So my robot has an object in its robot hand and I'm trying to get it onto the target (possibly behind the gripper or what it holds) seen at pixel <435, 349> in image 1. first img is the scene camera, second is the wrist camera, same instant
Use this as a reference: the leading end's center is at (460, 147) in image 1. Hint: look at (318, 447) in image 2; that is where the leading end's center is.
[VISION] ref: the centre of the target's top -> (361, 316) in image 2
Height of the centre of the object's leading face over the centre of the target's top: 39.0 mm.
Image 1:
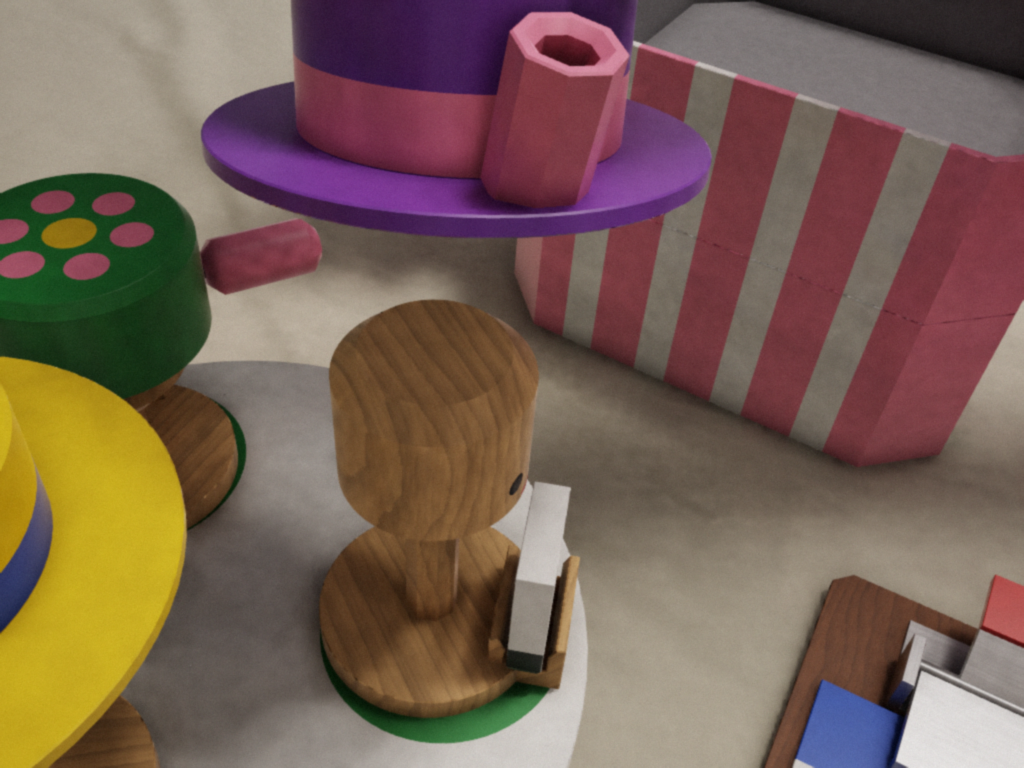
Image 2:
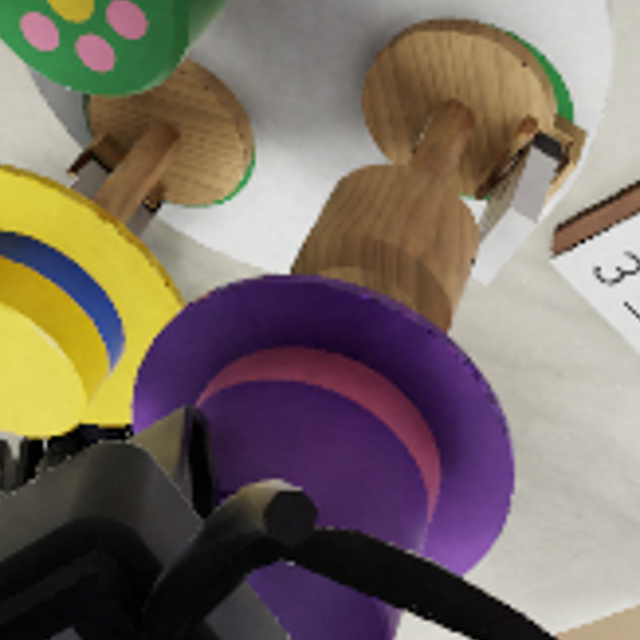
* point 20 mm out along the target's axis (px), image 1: (436, 259)
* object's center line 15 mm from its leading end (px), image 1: (463, 46)
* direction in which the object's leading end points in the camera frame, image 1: [-0.06, 0.87, 0.49]
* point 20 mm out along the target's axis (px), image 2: (331, 381)
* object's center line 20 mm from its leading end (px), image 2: (288, 513)
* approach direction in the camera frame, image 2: [0.34, -0.64, 0.69]
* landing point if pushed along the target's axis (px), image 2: (379, 312)
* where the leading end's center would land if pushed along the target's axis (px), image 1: (454, 337)

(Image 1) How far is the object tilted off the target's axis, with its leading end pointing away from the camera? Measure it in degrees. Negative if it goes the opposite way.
-14

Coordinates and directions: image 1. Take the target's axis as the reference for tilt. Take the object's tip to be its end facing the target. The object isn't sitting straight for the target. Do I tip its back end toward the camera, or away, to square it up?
Toward

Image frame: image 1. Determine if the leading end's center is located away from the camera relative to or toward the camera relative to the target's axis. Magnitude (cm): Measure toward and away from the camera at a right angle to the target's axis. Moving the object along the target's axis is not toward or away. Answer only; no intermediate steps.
away, 0.33 cm

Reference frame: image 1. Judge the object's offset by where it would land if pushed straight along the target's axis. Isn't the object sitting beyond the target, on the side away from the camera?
Yes
